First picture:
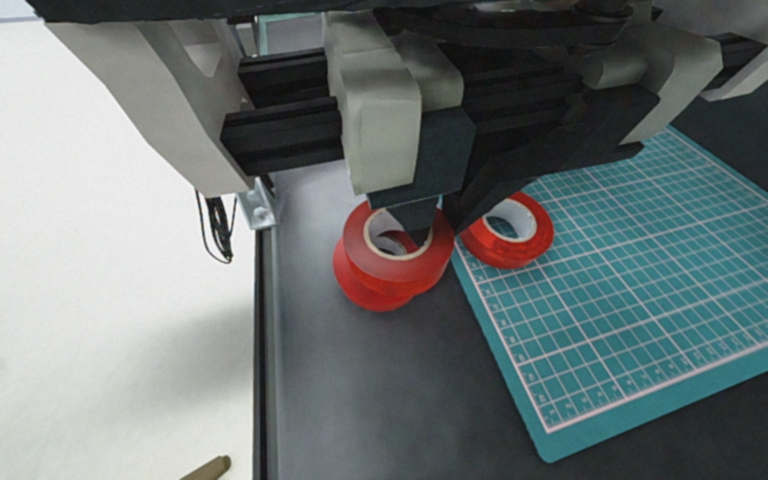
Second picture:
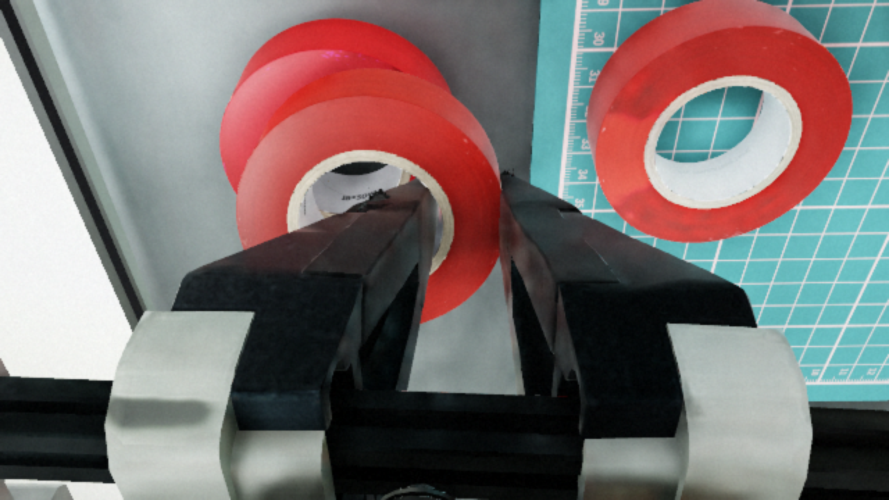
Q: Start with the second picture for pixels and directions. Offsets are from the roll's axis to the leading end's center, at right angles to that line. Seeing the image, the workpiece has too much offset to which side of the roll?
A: The right
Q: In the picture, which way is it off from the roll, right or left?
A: right
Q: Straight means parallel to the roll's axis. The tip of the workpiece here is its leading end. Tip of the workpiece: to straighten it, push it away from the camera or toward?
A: Toward
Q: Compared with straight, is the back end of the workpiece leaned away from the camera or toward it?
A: Toward the camera
